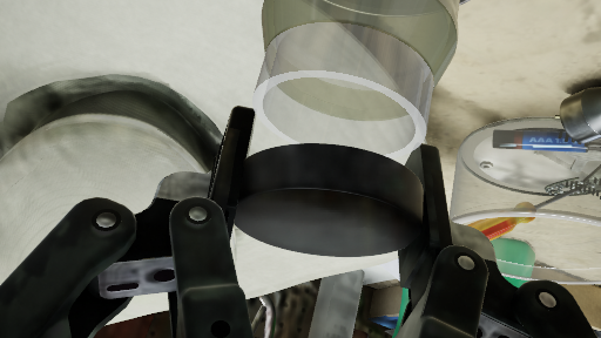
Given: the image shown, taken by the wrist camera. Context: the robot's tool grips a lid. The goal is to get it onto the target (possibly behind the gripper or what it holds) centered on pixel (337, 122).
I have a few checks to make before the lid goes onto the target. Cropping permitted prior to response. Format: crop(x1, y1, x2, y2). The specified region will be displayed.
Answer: crop(200, 10, 500, 310)
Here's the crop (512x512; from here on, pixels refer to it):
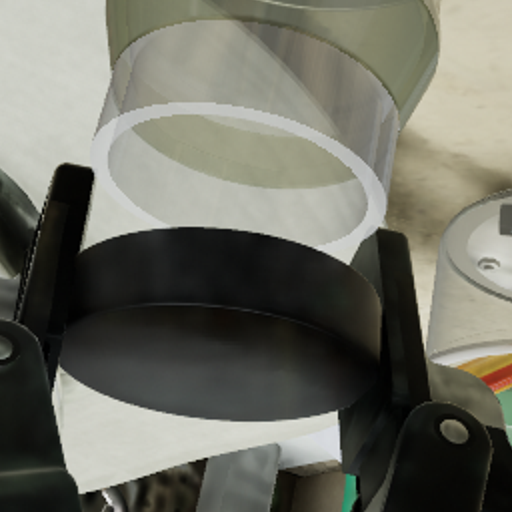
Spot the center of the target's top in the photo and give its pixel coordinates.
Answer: [234, 191]
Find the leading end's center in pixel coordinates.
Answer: [218, 303]
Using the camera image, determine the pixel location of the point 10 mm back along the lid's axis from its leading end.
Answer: [212, 363]
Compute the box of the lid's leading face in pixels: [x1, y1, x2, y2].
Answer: [61, 225, 380, 362]
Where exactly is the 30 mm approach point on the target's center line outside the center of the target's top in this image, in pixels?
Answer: [183, 403]
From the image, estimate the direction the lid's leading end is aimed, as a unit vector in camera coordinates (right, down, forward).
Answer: [0.11, -0.89, 0.44]
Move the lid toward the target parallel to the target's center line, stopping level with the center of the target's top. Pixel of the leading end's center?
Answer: [227, 267]
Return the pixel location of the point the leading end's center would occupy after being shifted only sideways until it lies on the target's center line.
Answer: [224, 233]
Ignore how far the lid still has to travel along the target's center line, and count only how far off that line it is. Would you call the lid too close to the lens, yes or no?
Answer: No
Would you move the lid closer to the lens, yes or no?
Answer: Yes
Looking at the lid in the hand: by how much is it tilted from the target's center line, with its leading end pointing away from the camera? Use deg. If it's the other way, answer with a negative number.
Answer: 3
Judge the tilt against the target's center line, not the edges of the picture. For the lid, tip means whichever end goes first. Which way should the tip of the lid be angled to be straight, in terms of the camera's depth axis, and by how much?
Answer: Toward the camera, 3°
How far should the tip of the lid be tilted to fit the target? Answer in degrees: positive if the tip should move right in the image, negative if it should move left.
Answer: +7°
